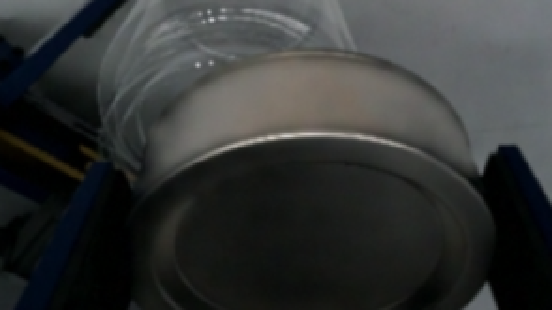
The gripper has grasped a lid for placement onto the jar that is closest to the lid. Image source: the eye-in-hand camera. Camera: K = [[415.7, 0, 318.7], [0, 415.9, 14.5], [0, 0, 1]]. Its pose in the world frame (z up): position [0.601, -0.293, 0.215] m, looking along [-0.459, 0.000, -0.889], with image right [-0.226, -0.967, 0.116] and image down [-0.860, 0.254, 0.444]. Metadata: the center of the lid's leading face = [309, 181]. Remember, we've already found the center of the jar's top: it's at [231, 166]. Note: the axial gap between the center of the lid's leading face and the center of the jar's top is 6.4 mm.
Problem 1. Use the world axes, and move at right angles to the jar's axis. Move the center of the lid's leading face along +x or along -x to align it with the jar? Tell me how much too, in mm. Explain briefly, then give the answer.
Move right ≈ -17.8 mm, along [-0.27, -0.96, 0.00]
Move farther from the camera ≈ 0.7 mm, along [-0.96, 0.27, 0.00]
x: -17.8 × -0.27 + 0.7 × -0.96 = 4.1 mm
So: 4.1 mm +x

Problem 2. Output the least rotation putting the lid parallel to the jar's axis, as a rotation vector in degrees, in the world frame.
[5, 1, 0]

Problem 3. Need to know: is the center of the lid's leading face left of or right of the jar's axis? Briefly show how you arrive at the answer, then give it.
Leading end at [309, 181], jar at [231, 166]
Gap along the axis ≈ 6.4 mm
Pushed straight on, it lands at [306, 160]
Its miss has a component of 74.8 px right
Scale that way ≈ 4.2 px/mm
Offset = 74.8 / 4.2 = 17.8 mm
So: right

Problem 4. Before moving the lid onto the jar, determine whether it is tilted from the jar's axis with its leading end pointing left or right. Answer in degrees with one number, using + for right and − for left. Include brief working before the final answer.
Leading end at [309, 181]
20 mm back along its center line: [311, 270]
If it were straight, that would be at [319, 267]
The difference has a component of 7.9 px left
At about 5.35 px/mm, that's 7.9 / 5.35 = 1.5 mm
Its tail end leans asin(1.5 / 20) = 4° that way, so its leading end points right
So: 4

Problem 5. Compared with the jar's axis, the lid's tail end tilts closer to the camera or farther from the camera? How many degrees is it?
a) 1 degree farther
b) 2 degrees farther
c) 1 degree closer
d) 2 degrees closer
b

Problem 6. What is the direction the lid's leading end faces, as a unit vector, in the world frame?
[0.02, -0.08, -1.00]
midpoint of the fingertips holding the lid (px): [309, 194]
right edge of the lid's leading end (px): [466, 181]
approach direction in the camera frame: [-0.12, -0.44, 0.89]
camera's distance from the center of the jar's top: 10.7 cm
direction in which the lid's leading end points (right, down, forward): [-0.04, -0.48, 0.88]
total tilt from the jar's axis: 5 degrees
